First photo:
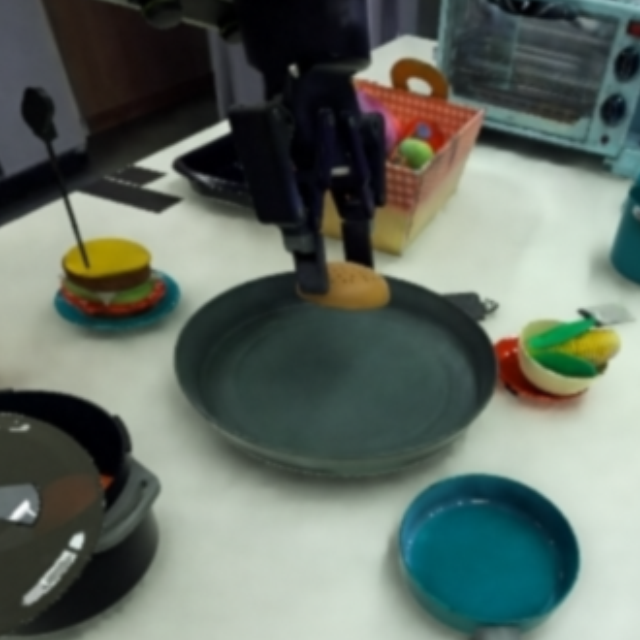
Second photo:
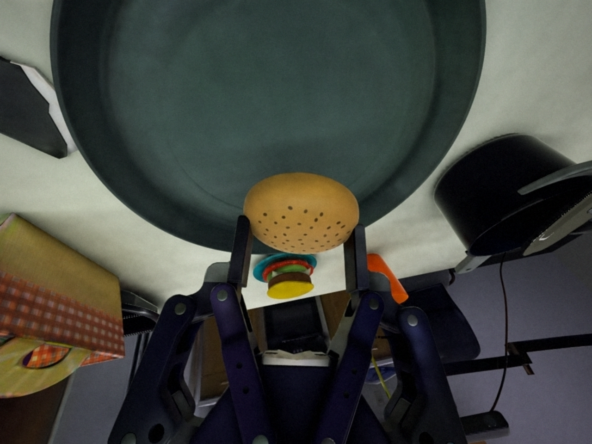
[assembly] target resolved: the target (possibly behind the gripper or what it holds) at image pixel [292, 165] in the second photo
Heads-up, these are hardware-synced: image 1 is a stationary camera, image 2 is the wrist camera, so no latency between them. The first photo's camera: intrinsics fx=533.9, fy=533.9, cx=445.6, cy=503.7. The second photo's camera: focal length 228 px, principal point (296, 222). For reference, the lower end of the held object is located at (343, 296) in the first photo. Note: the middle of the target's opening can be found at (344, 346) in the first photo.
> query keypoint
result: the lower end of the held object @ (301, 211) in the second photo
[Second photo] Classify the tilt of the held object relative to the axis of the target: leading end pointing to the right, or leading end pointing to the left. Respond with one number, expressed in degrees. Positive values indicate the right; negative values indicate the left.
15

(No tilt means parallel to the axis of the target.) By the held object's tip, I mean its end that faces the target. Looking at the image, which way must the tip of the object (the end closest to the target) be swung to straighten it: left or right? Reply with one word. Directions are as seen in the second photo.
left
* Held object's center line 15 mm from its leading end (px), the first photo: (344, 274)
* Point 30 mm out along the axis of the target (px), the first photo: (344, 311)
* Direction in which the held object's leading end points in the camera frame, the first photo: [-0.15, 0.81, 0.57]
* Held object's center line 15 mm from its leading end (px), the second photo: (299, 231)
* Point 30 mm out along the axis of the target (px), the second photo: (300, 195)
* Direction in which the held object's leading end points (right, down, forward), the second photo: [0.08, -0.83, 0.56]
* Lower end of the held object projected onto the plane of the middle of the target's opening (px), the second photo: (290, 167)
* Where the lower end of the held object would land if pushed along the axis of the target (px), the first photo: (344, 344)

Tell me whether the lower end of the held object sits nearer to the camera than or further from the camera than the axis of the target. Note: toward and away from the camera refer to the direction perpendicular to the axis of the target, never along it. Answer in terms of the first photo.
Further

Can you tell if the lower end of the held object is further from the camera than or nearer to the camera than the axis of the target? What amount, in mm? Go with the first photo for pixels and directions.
2 mm further

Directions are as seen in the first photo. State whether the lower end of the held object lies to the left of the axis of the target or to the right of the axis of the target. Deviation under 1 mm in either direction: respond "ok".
ok
